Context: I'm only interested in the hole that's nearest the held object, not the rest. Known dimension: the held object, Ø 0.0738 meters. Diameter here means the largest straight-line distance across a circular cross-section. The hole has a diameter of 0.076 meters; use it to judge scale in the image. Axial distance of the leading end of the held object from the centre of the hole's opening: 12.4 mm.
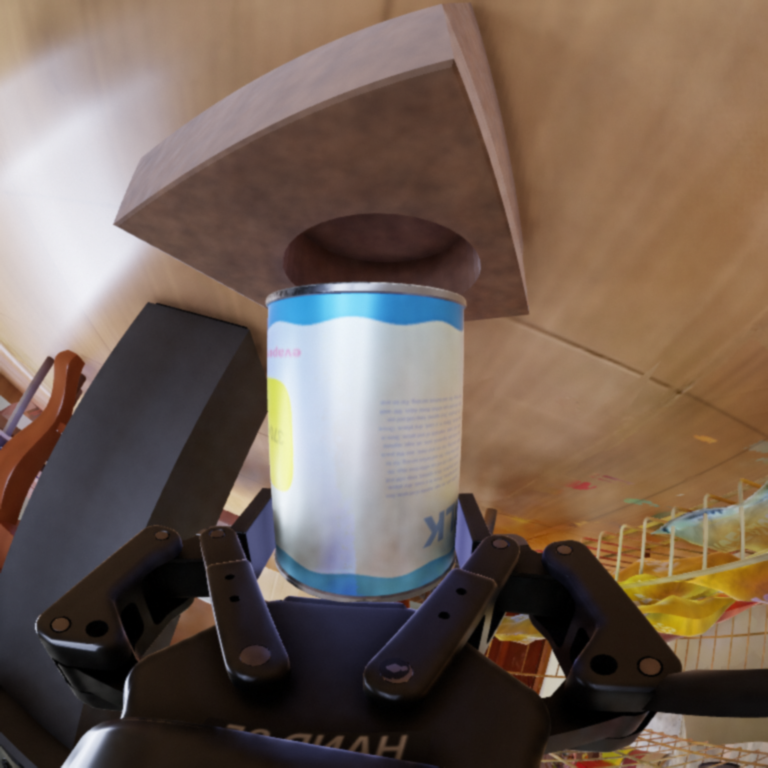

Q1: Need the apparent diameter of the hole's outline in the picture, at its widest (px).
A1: 198
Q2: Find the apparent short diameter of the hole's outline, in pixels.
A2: 97
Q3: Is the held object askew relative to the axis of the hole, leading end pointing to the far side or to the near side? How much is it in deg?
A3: 16.2° to the near side
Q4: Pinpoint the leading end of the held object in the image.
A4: (366, 300)
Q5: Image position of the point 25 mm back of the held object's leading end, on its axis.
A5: (365, 367)
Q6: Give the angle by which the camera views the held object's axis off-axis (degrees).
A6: 81.6
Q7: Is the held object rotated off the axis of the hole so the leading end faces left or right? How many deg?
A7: 1.5° left
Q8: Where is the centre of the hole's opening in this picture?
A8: (381, 272)
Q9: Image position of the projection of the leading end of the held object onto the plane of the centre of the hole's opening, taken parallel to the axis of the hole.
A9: (367, 271)
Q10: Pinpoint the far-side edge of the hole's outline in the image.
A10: (378, 311)
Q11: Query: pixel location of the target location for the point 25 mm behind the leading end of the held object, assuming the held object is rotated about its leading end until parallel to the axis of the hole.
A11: (363, 365)
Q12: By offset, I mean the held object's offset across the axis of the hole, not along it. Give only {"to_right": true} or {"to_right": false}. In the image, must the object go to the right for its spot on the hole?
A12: {"to_right": true}
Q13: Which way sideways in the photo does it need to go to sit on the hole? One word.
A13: right
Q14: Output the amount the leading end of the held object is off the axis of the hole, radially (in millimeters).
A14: 5
